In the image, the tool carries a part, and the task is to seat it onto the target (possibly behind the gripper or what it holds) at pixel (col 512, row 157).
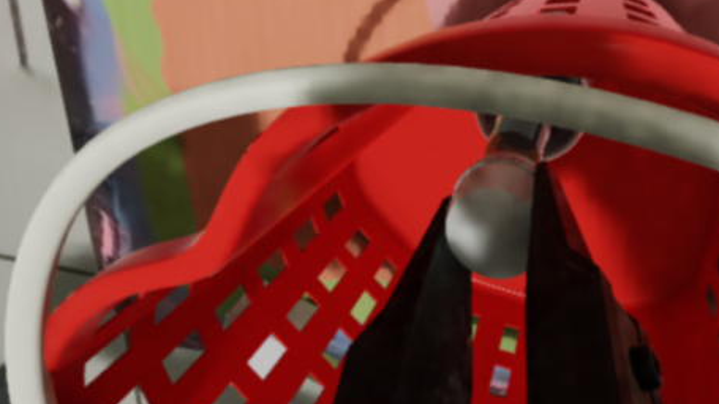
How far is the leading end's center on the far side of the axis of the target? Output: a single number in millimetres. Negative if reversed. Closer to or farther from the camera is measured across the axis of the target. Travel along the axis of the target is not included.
+2.2

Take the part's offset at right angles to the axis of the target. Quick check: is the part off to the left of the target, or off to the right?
It's off to the right.

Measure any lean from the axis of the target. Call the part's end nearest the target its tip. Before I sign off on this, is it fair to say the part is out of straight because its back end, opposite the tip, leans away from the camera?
No

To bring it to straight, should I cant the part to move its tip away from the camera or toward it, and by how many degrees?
Tip toward the camera, 5°

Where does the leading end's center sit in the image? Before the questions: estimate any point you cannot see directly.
[507, 193]

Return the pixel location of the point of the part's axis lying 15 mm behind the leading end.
[493, 234]

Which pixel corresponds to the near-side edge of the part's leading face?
[521, 153]

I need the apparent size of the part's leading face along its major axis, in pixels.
93 px

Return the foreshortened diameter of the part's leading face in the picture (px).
82 px

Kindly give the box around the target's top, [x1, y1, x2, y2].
[484, 131, 540, 182]

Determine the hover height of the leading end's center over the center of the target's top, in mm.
10.9 mm

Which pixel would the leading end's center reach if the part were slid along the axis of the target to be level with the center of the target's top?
[516, 166]
